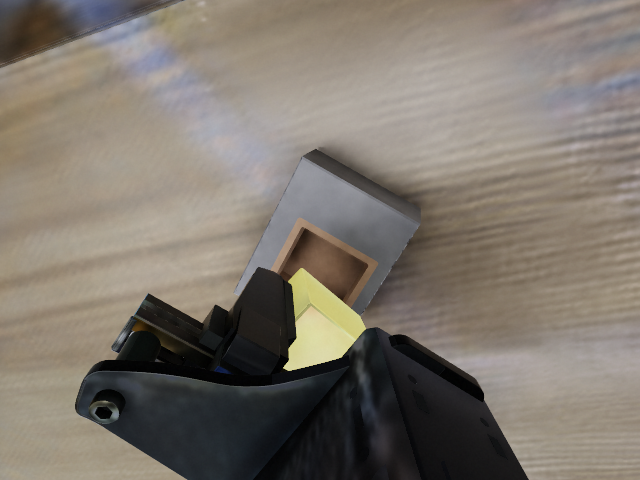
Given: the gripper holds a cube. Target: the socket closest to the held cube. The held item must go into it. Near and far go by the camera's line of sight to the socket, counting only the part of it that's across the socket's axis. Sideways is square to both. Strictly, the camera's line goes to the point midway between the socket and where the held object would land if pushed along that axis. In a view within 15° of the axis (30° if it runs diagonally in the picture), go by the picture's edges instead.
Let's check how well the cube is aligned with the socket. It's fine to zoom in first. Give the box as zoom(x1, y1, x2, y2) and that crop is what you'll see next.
zoom(170, 150, 440, 420)
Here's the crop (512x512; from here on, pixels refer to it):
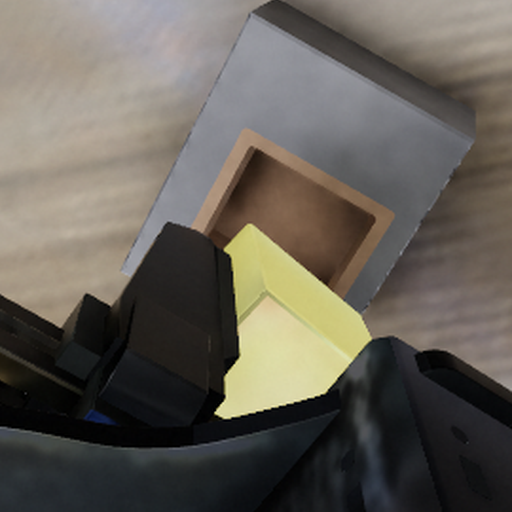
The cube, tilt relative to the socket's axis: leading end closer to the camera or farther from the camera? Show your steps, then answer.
Leading end at [253, 325]
20 mm back along its center line: [264, 377]
If it were straight, that would be at [225, 381]
The difference has a component of 18.6 px closer to the camera
At about 5.24 px/mm, that's 18.6 / 5.24 = 3.5 mm
Its back end leans asin(3.5 / 20) = 10° that way, so its leading end points farther from the camera
Final answer: Farther
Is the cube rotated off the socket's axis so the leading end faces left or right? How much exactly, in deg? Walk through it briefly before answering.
Leading end at [253, 325]
20 mm back along its center line: [264, 377]
If it were straight, that would be at [225, 381]
The difference has a component of 32.9 px right
At about 6.16 px/mm, that's 32.9 / 6.16 = 5.3 mm
Its back end leans asin(5.3 / 20) = 15° that way, so its leading end points left
Final answer: 15 deg left
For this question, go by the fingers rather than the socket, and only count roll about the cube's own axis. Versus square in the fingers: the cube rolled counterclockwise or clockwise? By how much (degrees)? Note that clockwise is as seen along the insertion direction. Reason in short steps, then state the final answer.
Across its leading end, its midline runs from [201, 380] to [307, 269]
Square in the fingers, that would run from [210, 385] to [298, 263]
So it's rolled about 8° clockwise
Final answer: 8 deg clockwise
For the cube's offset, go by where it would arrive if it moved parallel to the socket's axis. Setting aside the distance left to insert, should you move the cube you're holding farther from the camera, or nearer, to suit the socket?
Nearer
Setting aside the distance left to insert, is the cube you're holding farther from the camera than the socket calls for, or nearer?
Farther
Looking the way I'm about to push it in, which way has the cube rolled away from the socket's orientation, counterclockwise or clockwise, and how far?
Clockwise, 15°.
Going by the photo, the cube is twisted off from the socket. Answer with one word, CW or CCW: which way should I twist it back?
CCW
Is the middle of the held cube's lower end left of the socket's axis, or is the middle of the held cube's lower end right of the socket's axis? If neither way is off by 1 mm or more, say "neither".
Right
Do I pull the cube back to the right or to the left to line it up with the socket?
left
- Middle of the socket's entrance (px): [280, 239]
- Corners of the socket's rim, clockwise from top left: [250, 144], [377, 217], [308, 328], [188, 258]
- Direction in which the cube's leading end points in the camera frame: [-0.12, -0.26, 0.96]
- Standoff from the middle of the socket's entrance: 27.4 mm
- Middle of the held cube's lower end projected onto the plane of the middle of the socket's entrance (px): [284, 266]
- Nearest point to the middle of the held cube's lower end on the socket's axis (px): [249, 294]
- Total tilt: 19 deg
